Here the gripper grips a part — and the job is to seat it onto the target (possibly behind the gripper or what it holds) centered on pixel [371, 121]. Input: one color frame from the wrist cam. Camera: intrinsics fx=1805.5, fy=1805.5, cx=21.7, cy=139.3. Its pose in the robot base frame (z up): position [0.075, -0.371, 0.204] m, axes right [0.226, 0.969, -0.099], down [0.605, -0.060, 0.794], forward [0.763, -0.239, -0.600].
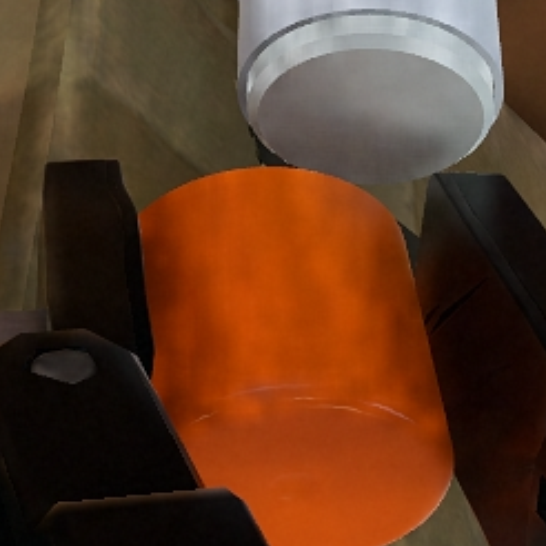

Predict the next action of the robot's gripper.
Swing the part's back end 6.9° left and 7.1° away from the camera, pivoting on its leading end. Shift the part 11 mm right and 8 mm toward the camera. Then slide it straight on.
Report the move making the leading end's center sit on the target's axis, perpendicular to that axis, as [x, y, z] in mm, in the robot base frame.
[-7.3, 11.3, 0.0]
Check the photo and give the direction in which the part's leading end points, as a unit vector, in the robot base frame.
[0.11, -0.13, -0.99]
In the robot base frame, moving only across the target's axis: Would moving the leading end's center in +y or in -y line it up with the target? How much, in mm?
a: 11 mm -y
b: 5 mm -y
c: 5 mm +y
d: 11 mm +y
d
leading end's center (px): [258, 264]
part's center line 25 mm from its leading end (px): [287, 487]
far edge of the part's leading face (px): [263, 354]
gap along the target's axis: 11 mm
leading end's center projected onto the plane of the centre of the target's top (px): [260, 174]
